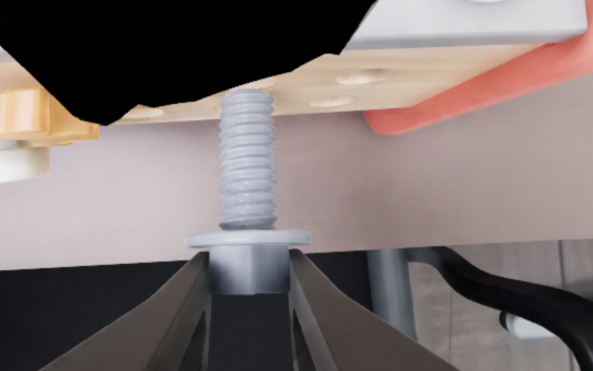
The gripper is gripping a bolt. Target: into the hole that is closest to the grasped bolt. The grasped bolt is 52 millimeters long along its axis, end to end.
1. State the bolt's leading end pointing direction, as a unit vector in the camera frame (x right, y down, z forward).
[-0.03, -0.92, 0.38]
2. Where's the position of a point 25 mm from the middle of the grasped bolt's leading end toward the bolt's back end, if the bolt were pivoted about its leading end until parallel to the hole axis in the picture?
(255, 182)
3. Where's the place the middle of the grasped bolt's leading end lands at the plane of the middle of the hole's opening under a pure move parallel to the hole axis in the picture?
(247, 86)
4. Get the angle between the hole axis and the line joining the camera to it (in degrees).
75
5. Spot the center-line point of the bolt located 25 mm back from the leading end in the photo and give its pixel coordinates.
(249, 181)
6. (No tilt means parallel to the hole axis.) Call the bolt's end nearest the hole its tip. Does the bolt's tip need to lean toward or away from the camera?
It needs to lean toward the camera.
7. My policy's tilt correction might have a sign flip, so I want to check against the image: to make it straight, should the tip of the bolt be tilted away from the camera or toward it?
The tip should be tilted toward the camera.
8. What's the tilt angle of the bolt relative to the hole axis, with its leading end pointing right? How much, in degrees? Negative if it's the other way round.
4
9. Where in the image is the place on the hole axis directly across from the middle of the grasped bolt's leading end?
(248, 92)
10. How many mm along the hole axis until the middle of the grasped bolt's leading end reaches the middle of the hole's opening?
3 mm
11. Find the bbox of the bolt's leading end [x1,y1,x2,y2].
[223, 86, 272, 103]
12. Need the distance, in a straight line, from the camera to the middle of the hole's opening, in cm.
12.9 cm
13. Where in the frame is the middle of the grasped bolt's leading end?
(248, 95)
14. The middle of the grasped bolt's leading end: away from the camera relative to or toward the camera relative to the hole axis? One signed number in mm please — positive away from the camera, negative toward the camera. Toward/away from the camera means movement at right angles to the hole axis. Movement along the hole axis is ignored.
4
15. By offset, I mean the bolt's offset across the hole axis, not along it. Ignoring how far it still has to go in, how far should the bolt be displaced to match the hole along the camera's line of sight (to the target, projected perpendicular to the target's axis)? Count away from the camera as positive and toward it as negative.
-4 mm
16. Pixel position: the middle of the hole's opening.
(247, 82)
